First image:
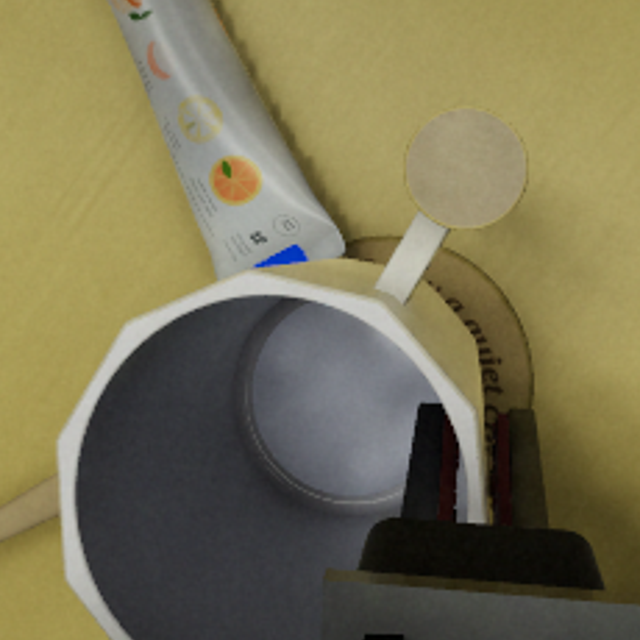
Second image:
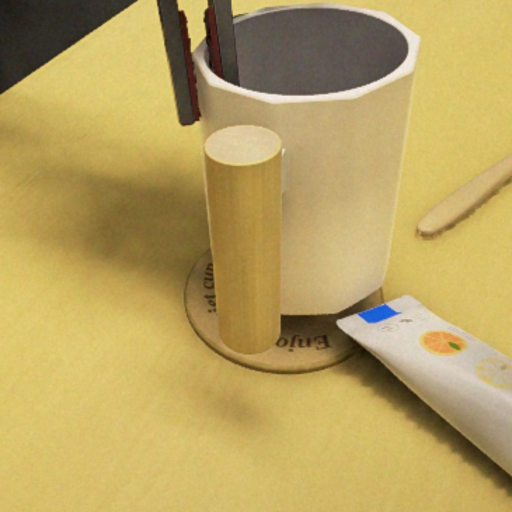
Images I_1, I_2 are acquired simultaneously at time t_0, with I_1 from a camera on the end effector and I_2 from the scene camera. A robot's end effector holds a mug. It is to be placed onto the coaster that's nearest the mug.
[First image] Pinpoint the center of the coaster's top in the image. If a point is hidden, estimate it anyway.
[388, 379]
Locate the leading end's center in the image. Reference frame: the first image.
[352, 390]
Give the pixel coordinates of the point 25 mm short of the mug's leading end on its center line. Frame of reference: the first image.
[339, 407]
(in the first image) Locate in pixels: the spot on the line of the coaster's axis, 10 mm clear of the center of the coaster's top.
[384, 384]
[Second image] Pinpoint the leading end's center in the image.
[299, 250]
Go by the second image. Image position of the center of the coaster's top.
[281, 288]
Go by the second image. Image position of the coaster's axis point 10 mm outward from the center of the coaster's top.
[281, 273]
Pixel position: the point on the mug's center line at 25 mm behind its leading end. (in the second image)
[299, 210]
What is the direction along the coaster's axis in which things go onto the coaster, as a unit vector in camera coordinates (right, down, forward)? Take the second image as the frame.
[0.10, 0.78, 0.62]
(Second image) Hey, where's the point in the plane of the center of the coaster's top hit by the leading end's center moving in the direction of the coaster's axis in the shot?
[297, 286]
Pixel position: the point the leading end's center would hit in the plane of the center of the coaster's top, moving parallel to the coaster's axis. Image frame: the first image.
[364, 376]
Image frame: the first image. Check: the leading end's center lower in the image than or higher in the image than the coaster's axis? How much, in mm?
0.9 mm higher
